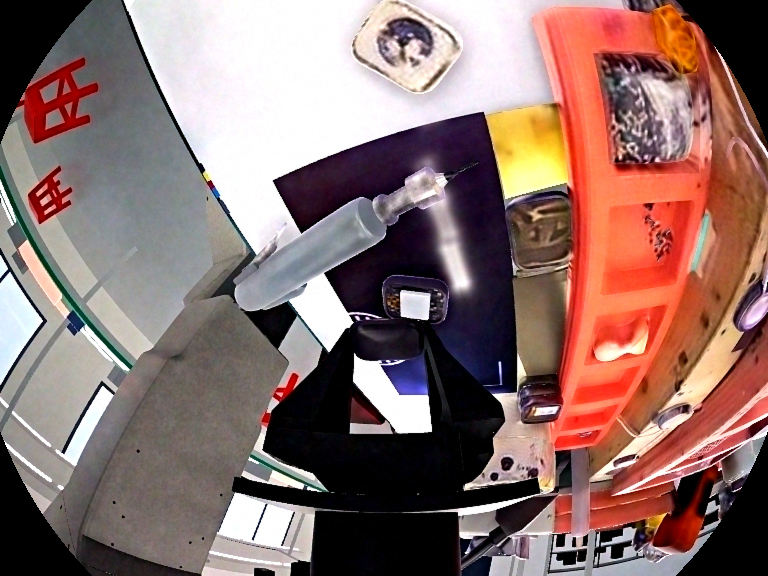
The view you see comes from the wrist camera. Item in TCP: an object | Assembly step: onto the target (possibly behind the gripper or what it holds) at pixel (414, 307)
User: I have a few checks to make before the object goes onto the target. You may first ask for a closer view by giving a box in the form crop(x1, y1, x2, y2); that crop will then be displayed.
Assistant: crop(300, 240, 450, 390)
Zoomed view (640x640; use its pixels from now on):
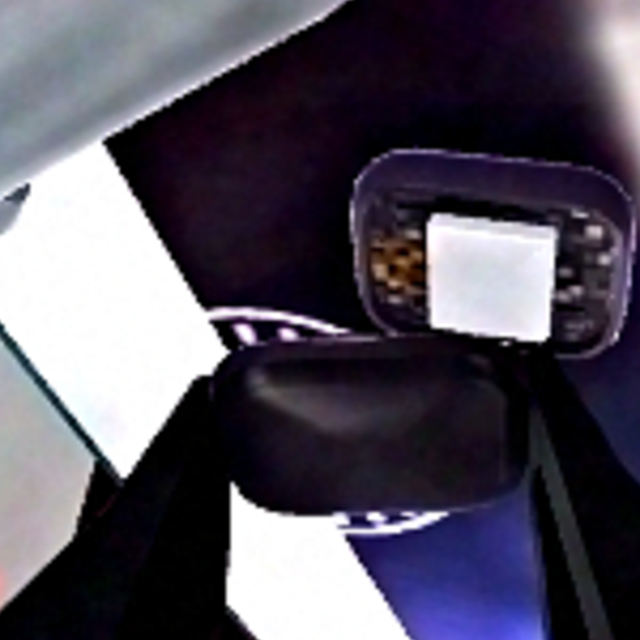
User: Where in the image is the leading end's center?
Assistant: (374, 423)
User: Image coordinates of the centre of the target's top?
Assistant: (488, 287)
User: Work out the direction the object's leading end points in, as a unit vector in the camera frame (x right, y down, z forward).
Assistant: [0.01, -0.65, 0.76]
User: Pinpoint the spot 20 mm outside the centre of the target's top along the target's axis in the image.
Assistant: (466, 383)
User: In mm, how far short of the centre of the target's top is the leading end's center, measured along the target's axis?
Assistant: 35.4 mm
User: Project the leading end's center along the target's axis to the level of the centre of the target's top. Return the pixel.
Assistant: (426, 246)
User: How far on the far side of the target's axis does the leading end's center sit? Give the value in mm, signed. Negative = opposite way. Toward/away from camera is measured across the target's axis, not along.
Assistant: -5.6
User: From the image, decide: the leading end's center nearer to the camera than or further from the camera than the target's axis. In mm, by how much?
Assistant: Nearer, 5.6 mm
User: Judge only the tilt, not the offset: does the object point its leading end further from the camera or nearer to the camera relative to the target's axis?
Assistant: Further
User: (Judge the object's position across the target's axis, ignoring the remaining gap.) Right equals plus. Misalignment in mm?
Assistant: -11.1 mm
